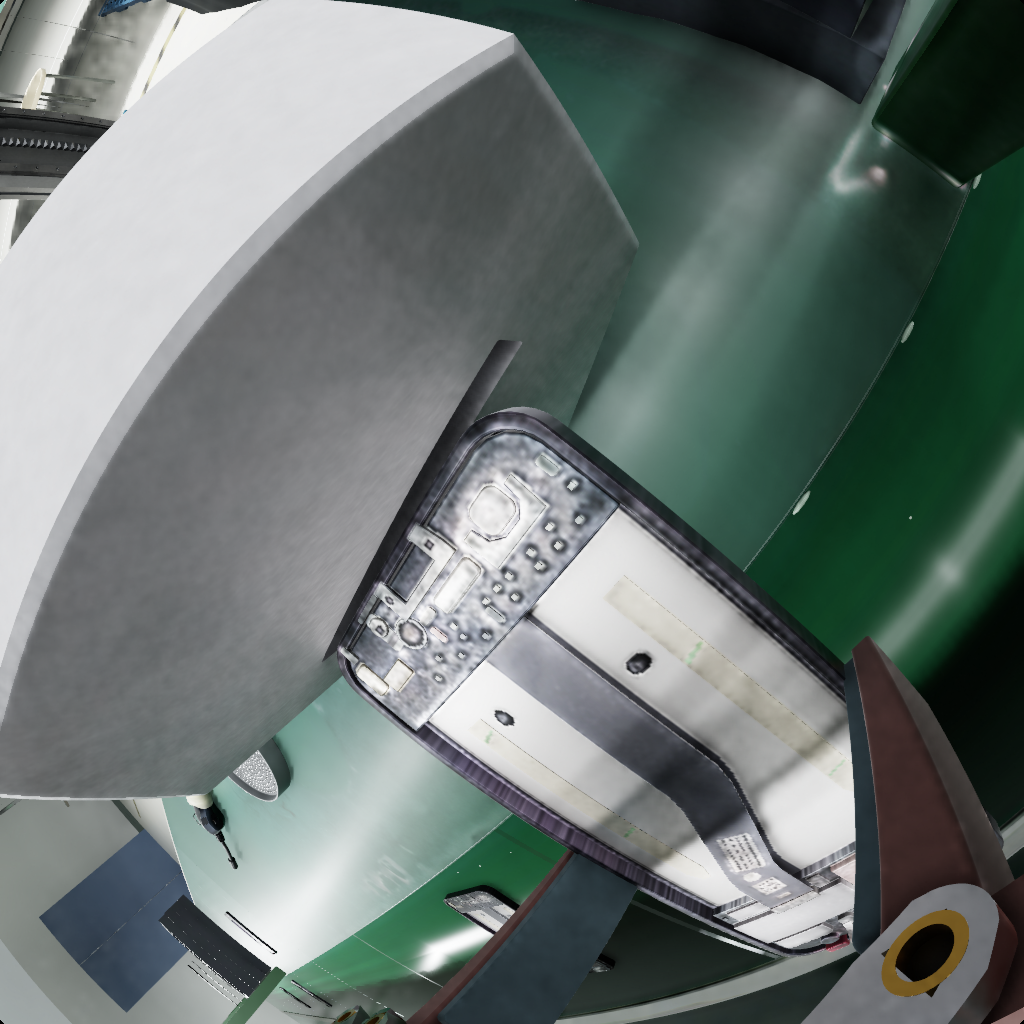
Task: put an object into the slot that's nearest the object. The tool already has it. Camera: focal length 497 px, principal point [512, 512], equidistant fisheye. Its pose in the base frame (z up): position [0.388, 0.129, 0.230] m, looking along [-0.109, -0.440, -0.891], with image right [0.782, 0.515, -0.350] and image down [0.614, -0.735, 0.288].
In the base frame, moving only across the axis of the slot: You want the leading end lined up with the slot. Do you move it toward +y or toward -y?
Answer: +y
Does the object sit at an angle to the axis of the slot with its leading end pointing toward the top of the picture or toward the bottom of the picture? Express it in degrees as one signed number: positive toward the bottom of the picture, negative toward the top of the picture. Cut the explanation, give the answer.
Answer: 0
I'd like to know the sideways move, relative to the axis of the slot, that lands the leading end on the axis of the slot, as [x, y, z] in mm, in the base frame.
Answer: [0.0, 4.7, 0.6]
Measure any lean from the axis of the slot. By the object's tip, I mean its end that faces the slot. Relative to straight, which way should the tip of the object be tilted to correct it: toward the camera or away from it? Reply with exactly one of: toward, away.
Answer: away
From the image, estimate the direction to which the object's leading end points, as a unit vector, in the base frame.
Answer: [-1.00, 0.02, 0.02]
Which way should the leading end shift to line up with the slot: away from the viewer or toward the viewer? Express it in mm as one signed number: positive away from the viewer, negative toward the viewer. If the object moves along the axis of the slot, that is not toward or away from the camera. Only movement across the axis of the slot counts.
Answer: -3.3
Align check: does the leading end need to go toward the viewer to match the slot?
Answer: Yes
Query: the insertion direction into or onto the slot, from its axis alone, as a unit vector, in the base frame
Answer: [-1.00, 0.00, 0.00]
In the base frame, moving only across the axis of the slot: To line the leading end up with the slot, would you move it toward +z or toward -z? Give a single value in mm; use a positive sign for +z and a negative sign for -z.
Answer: +0.6
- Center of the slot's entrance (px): [399, 530]
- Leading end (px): [396, 551]
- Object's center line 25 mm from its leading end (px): [499, 636]
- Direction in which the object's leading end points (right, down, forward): [-0.78, -0.62, 0.08]
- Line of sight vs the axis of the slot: 75 degrees
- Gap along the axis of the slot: 1.3 mm
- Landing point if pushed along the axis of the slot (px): [391, 546]
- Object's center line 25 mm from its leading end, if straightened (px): [500, 636]
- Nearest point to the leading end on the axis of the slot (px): [404, 534]
